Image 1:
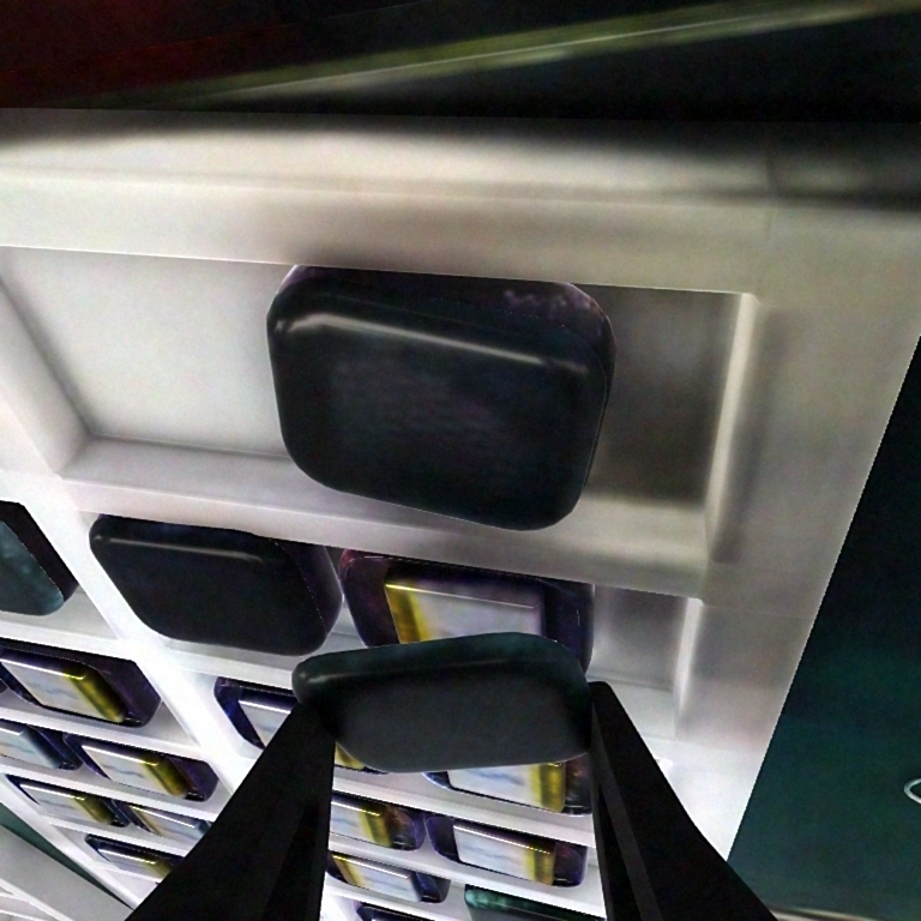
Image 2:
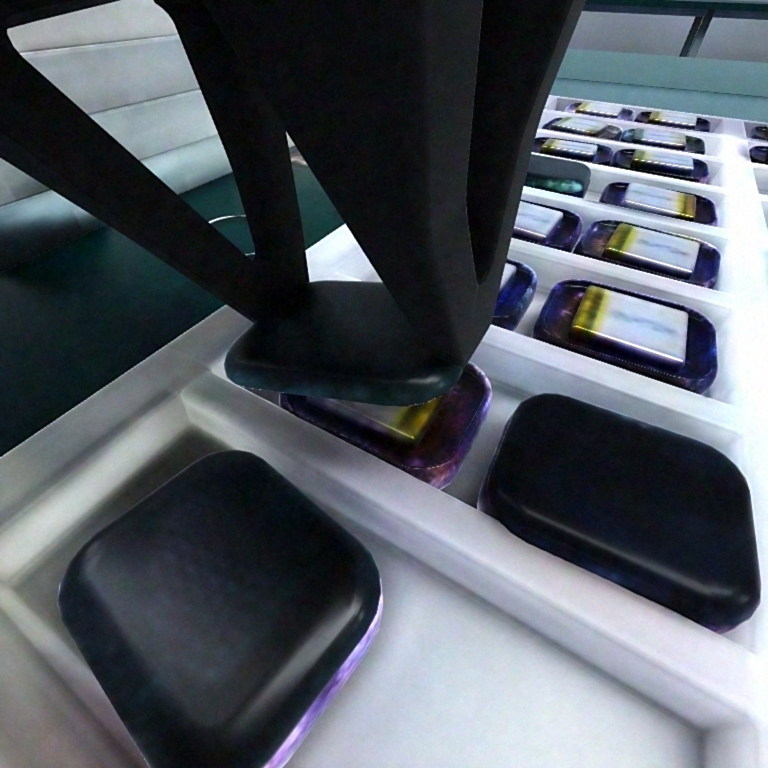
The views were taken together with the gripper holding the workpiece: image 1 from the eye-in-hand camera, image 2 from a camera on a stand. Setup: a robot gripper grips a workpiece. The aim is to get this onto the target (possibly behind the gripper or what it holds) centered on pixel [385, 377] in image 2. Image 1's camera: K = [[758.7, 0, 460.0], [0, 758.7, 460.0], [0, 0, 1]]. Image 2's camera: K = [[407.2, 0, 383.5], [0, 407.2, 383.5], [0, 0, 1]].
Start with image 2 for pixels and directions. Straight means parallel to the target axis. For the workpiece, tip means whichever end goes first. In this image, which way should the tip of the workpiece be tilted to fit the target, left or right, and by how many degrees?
Left, 7.8 degrees

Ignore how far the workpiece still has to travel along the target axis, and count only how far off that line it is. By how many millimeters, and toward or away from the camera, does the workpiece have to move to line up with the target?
5.6 mm away from the camera.

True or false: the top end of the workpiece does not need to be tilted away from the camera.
True

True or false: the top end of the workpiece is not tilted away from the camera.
False

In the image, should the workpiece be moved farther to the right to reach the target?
Yes

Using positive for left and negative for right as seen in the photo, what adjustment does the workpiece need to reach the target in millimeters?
-6.5 mm

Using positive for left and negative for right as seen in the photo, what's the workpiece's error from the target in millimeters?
+6.5 mm

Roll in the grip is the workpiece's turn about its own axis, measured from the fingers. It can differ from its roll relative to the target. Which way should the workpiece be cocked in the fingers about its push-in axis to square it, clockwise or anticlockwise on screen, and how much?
clockwise, 14.9°

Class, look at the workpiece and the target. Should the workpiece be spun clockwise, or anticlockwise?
clockwise
